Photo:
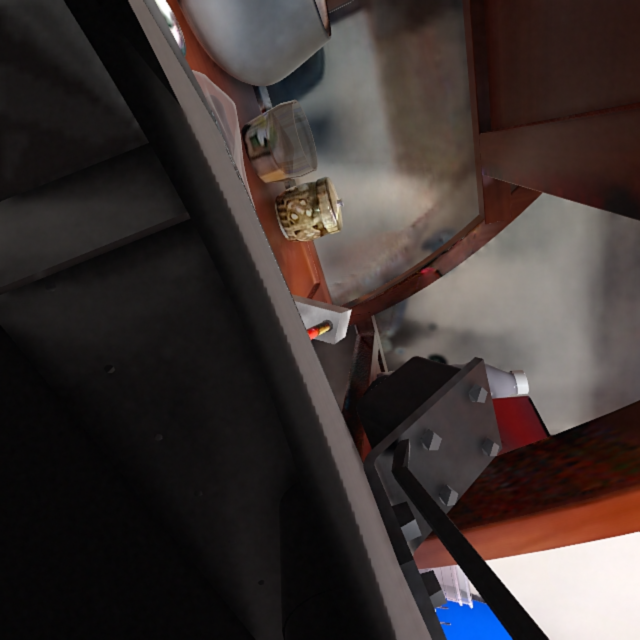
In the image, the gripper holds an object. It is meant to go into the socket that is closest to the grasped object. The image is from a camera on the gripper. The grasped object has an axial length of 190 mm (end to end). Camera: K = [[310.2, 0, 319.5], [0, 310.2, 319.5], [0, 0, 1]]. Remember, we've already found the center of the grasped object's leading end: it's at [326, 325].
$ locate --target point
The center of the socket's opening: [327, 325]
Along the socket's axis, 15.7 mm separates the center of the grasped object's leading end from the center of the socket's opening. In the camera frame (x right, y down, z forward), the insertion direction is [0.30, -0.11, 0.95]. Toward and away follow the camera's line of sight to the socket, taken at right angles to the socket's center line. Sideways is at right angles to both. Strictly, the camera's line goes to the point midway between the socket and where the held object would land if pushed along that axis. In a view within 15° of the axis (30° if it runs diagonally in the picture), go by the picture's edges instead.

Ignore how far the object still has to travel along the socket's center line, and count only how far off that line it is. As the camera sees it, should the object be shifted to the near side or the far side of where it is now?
the far side
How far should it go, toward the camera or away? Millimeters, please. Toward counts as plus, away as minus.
-4.3 mm
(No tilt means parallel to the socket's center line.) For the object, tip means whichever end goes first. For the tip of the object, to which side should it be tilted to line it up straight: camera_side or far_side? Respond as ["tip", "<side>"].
["tip", "far_side"]
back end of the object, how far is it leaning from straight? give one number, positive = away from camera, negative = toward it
+9°
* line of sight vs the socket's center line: 18°
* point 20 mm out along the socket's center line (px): [319, 329]
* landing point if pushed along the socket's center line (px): [331, 323]
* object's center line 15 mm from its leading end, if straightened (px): [319, 328]
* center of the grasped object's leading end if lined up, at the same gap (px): [321, 328]
